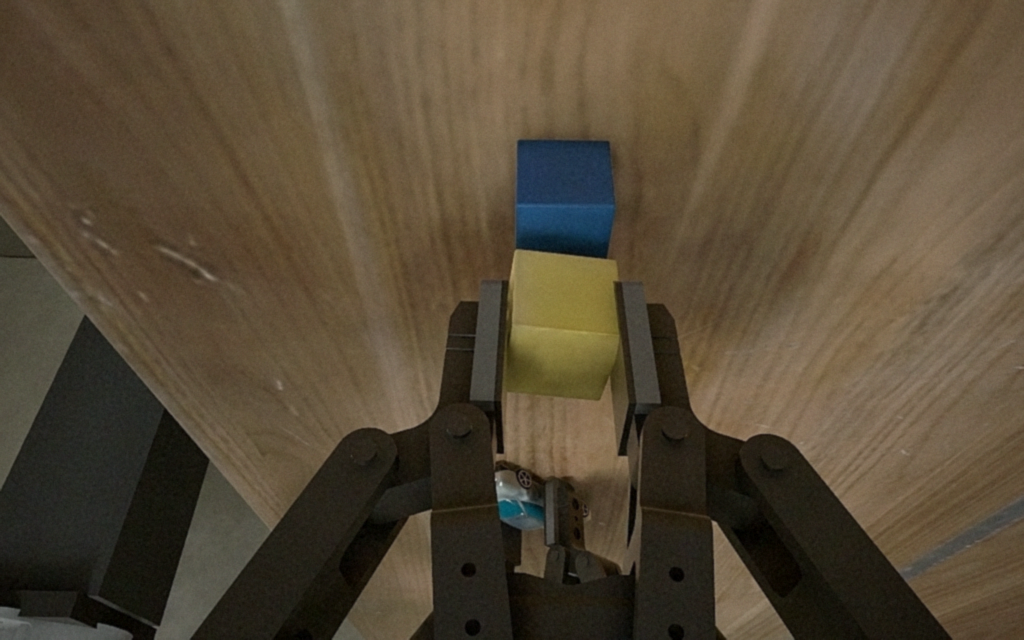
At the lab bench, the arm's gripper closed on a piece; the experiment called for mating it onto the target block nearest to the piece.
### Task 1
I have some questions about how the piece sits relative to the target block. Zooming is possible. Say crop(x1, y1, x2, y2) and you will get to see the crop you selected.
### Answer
crop(440, 190, 730, 480)
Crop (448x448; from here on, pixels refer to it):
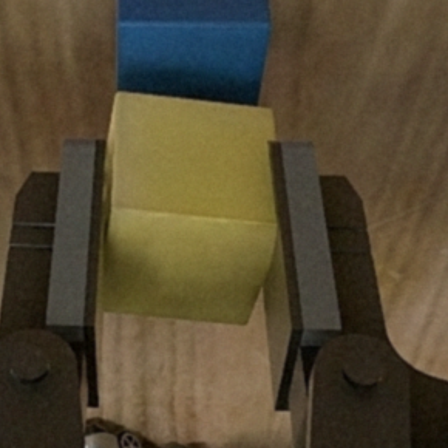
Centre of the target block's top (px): (189, 76)
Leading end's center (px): (181, 152)
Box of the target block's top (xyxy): [115, 22, 273, 125]
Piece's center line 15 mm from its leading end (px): (182, 219)
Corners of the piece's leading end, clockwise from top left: (116, 88), (273, 106), (239, 209), (97, 194)
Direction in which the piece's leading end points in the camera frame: [0.03, -0.75, 0.66]
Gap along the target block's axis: 11 mm
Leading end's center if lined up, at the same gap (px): (191, 127)
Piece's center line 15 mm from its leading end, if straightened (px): (183, 225)
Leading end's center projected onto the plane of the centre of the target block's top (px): (180, 103)

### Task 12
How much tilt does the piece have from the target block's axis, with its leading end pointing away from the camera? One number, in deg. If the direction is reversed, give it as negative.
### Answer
6

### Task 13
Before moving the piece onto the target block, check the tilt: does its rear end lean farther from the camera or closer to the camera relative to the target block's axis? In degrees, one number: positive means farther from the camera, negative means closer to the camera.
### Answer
-6

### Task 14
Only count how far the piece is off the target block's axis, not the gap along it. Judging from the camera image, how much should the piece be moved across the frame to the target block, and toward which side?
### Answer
2 mm toward the right

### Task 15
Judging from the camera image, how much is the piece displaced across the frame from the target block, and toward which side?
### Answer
2 mm toward the left

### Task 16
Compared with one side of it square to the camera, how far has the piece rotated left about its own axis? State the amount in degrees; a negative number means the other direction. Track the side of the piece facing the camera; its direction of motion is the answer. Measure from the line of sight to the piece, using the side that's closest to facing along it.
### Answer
-11

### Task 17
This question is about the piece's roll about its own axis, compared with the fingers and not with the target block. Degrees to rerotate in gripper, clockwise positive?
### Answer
-8°

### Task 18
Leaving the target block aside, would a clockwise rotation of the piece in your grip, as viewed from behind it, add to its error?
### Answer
Yes

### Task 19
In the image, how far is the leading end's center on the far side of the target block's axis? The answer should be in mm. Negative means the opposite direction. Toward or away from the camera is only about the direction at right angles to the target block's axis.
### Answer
7

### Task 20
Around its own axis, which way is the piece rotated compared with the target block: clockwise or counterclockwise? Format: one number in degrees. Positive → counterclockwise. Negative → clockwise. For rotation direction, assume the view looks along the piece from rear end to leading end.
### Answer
-7
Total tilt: 6 deg
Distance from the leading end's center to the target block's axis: 7 mm
